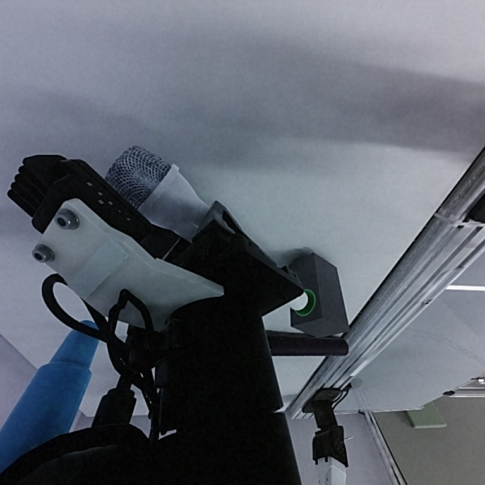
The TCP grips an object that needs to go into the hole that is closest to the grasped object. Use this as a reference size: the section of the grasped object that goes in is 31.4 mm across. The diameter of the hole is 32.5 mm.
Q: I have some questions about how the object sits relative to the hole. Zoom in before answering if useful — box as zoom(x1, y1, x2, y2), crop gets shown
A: zoom(260, 250, 360, 350)
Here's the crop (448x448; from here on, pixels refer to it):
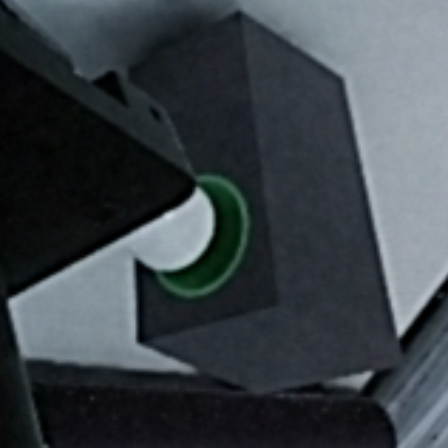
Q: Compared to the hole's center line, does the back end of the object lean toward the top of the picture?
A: yes
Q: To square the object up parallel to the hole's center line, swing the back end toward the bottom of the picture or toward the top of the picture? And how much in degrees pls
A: 7° down
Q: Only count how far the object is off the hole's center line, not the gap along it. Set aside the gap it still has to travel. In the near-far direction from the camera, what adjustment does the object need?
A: Move it farther from the camera.
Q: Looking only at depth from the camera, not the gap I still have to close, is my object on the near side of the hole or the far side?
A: It's on the near side.
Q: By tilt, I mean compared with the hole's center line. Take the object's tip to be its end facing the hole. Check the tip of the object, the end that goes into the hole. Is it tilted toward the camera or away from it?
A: Away from it
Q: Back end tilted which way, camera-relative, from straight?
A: Toward the camera.
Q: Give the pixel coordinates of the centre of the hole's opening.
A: (196, 234)
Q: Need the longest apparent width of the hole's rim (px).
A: 112
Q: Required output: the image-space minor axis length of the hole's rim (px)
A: 83
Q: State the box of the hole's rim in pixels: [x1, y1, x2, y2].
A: [155, 181, 242, 290]
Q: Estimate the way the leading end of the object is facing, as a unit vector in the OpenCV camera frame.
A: [0.68, 0.55, 0.48]
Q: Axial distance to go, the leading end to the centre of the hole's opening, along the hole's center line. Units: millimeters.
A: 17.4 mm
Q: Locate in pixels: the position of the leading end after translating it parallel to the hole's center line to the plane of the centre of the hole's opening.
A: (217, 249)
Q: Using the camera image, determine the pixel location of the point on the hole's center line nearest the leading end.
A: (155, 213)
